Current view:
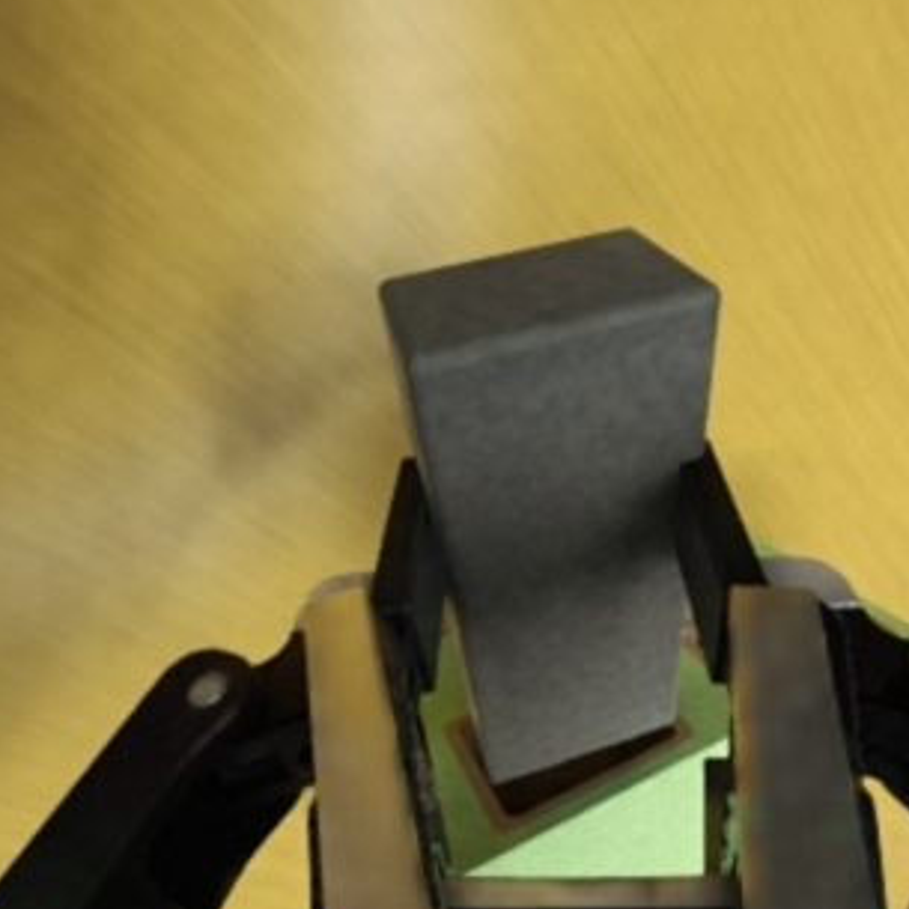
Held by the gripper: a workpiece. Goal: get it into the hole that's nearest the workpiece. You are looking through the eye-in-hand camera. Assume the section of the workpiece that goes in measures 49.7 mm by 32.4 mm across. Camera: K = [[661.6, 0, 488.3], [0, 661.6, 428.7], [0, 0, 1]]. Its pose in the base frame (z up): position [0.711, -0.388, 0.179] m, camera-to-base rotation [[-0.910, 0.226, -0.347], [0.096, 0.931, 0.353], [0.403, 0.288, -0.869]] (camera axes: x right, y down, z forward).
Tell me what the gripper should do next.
Swing the workpiece's back end 15° away from the camera, pivoting on its leading end. Roll it 11° counterclockwise, as seen from its back end. Move the workpiece 2.7 mm towards the camera. Then push it straight in.

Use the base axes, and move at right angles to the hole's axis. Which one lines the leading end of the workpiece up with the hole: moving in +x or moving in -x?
+x

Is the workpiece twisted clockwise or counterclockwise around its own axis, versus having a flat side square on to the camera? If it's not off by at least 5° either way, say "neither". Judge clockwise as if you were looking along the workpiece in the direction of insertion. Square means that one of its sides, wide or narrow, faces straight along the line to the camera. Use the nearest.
counterclockwise

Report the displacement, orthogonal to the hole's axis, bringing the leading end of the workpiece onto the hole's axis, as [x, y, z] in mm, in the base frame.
[1.6, 0.0, 2.2]

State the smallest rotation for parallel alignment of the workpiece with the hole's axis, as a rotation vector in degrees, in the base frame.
[13, 0, -7]

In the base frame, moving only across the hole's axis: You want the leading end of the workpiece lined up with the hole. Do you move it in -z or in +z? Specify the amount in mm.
2.2 mm +z

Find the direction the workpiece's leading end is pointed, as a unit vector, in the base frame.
[-0.13, 0.97, -0.23]

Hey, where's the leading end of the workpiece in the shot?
[564, 700]

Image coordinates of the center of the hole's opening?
[565, 730]

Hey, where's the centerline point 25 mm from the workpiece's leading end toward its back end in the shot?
[559, 643]

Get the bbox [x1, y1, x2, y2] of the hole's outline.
[456, 660, 681, 821]

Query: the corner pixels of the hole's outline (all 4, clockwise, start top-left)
[456, 726], [609, 660], [681, 734], [508, 821]

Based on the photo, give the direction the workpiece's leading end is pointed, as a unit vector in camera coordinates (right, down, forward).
[0.11, 0.80, 0.58]

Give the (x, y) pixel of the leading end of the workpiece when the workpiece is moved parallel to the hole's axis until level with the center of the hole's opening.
[566, 722]

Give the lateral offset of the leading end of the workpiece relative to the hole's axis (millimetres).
2.7
